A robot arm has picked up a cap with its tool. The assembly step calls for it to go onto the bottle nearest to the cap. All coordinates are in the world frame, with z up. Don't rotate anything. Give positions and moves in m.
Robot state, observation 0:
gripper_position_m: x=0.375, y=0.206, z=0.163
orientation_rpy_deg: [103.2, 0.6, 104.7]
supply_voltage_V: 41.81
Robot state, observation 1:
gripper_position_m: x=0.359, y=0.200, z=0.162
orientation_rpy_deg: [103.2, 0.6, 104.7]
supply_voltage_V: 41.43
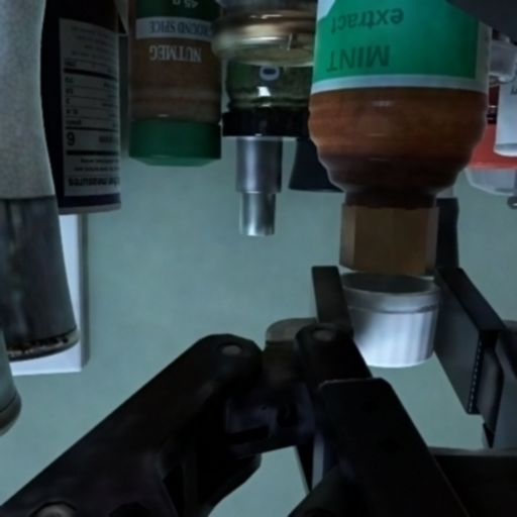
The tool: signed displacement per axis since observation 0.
x=-0.016, y=-0.006, z=-0.001
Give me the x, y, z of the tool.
x=0.359, y=0.200, z=0.162
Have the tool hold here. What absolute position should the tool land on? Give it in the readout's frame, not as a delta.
x=0.359, y=0.200, z=0.162
